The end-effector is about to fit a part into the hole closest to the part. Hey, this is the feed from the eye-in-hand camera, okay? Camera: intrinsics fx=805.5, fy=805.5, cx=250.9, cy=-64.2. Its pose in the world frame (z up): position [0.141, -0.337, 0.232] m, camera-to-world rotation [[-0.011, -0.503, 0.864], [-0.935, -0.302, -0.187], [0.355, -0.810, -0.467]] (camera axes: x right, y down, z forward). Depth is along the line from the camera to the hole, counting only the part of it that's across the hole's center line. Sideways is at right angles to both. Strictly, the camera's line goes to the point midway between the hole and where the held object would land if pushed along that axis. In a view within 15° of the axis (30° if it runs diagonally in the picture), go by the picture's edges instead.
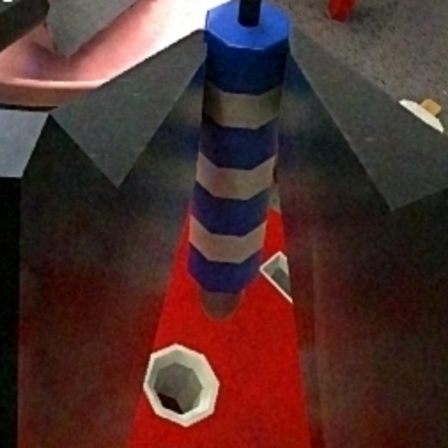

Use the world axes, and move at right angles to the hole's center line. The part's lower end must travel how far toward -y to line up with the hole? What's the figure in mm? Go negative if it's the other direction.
0
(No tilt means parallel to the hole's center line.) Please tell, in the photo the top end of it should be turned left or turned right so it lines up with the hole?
right
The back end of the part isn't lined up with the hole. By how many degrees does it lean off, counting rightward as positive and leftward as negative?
-15°
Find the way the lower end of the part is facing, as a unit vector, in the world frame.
[-0.02, -0.27, -0.96]
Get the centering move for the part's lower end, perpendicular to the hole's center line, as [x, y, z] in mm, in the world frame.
[-2.7, 0.3, 0.0]
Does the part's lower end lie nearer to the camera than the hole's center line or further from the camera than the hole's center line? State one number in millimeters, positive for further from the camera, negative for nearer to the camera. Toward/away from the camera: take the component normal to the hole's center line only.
3
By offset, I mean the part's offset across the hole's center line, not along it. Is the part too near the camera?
No
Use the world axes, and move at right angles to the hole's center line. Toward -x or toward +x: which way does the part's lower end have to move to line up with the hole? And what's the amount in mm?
3 mm -x
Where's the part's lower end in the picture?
[219, 306]
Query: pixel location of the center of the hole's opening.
[181, 383]
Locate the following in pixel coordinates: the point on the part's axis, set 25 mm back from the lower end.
[229, 205]
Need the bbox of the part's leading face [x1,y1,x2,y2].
[200, 290, 237, 323]
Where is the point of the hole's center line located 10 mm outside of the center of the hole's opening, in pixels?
[198, 352]
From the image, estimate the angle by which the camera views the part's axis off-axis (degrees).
36
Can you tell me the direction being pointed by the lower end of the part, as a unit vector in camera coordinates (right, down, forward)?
[-0.09, 0.87, 0.48]
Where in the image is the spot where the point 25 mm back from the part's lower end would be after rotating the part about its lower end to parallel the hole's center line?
[271, 214]
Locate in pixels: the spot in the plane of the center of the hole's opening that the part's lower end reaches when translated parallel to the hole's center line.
[183, 369]
